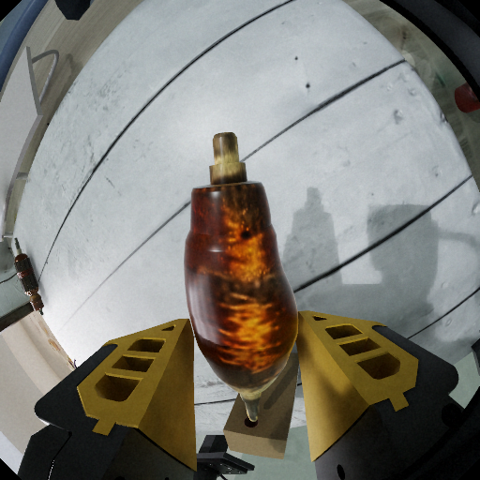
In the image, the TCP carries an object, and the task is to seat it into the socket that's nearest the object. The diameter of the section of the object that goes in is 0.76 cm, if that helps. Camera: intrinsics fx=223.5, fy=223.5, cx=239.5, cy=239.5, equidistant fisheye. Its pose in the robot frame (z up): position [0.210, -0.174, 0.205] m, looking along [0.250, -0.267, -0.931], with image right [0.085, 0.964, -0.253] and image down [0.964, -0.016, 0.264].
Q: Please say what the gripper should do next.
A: Tilt the object's rear end 2.9° to the far side, pivoting on its leading end. Shift the object 1.9 mm left. Then push it straight in.
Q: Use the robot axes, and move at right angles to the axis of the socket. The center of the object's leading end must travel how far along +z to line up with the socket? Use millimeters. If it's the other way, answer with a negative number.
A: 0.6
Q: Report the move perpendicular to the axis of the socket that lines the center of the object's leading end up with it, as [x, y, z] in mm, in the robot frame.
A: [0.0, -1.8, 0.6]
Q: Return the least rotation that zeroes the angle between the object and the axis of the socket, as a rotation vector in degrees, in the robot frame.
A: [0, -3, 0]
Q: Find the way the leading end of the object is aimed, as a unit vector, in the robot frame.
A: [1.00, 0.00, -0.05]
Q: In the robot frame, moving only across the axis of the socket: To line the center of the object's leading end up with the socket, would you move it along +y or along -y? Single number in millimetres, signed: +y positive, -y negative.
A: -1.8
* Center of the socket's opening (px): (251, 421)
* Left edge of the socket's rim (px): (244, 422)
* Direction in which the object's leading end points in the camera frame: [0.10, 0.95, 0.30]
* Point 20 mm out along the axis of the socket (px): (249, 406)
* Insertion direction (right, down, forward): [0.09, 0.96, 0.25]
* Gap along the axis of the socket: 4.6 mm
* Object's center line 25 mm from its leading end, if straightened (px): (251, 397)
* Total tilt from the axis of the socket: 3.1°
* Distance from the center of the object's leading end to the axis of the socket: 1.9 mm
